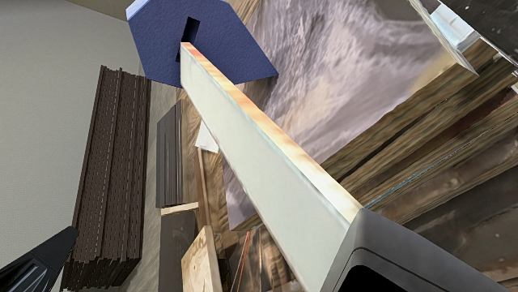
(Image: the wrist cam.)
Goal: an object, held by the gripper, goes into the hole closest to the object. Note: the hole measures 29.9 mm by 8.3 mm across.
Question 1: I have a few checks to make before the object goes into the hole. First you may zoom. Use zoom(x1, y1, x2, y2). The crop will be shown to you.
zoom(120, 0, 280, 160)
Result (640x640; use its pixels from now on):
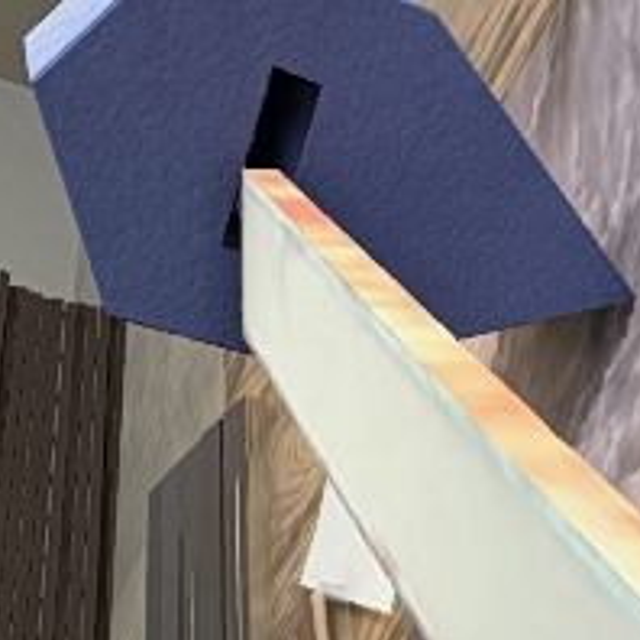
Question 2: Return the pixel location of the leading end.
[259, 254]
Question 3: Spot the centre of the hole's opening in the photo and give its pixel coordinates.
[270, 167]
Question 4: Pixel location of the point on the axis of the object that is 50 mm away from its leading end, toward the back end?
[331, 348]
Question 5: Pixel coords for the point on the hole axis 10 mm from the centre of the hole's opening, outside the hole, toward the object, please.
[282, 180]
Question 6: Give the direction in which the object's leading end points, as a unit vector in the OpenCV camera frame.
[-0.40, -0.48, 0.78]
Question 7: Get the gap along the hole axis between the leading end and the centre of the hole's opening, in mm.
2 mm
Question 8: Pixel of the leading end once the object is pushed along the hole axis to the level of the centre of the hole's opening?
[257, 251]
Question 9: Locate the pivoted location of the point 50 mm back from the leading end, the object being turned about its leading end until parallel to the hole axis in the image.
[324, 356]
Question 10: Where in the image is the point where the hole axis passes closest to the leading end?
[272, 169]
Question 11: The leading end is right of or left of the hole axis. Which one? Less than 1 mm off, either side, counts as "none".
left
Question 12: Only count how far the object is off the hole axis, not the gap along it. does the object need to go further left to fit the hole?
no
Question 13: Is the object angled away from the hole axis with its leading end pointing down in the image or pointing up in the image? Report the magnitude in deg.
down, 1°
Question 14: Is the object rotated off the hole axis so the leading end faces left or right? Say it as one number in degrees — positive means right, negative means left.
-1
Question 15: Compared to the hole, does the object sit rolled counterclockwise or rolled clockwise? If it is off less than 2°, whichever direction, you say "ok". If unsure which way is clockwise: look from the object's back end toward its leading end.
counterclockwise
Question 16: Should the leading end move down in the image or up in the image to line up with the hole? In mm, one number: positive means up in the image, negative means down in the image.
14
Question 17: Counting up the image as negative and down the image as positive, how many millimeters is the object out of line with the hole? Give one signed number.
+14 mm
